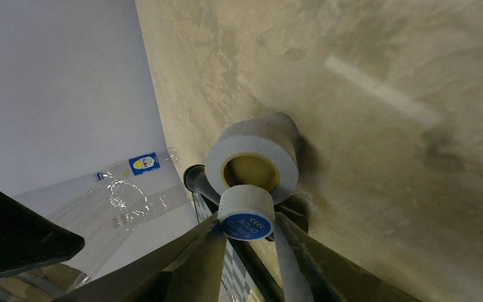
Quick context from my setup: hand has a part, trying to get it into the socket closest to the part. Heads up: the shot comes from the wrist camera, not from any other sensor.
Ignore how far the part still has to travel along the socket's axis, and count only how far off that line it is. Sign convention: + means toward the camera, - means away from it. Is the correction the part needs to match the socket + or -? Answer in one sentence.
The correction is +.
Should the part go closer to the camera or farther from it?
Closer
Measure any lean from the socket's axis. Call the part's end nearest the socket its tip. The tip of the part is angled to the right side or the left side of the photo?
It is angled to the left side.
